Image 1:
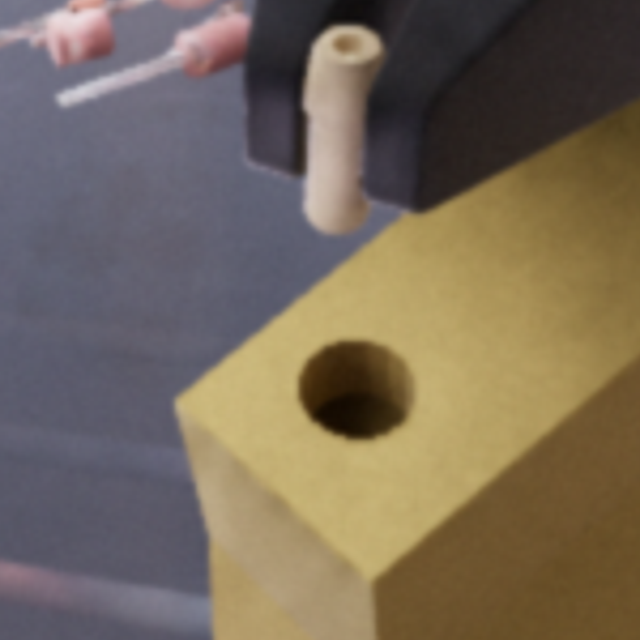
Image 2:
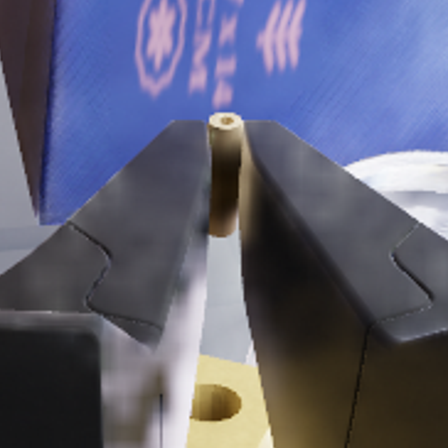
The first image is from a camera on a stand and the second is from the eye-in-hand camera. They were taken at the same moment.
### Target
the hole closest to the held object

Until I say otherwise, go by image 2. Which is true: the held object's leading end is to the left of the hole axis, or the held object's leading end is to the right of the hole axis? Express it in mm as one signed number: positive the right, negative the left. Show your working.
Leading end at (220, 229), hole at (208, 402)
Gap along the axis ≈ 25.9 mm
Pushed straight in, it lands at (209, 399)
Its miss has a component of 1.3 px to the right
Scale that way ≈ 7.5 px/mm
Offset = 1.3 / 7.5 = 0.2 mm
Answer: 0.2

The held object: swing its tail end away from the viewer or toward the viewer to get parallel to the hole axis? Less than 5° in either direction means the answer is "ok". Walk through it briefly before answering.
If it were straight, the held object would be seen about 65° from end-on
It's seen about 54° from end-on
Its tail end leans 65 - 54 = 11° toward the viewer, so its leading end points away from the viewer
Answer: Away

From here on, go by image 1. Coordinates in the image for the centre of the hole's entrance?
(356, 388)

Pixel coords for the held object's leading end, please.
(336, 216)

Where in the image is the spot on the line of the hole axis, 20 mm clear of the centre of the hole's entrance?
(346, 256)

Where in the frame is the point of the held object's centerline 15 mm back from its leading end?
(348, 50)

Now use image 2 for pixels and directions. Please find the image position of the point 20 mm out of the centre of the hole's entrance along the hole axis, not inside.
(216, 273)

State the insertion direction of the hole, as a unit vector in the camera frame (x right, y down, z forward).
[-0.02, 0.98, 0.20]

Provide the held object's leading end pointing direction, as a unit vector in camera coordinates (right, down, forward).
[0.00, 0.92, 0.39]

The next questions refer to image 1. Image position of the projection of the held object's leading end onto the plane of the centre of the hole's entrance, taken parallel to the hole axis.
(350, 393)
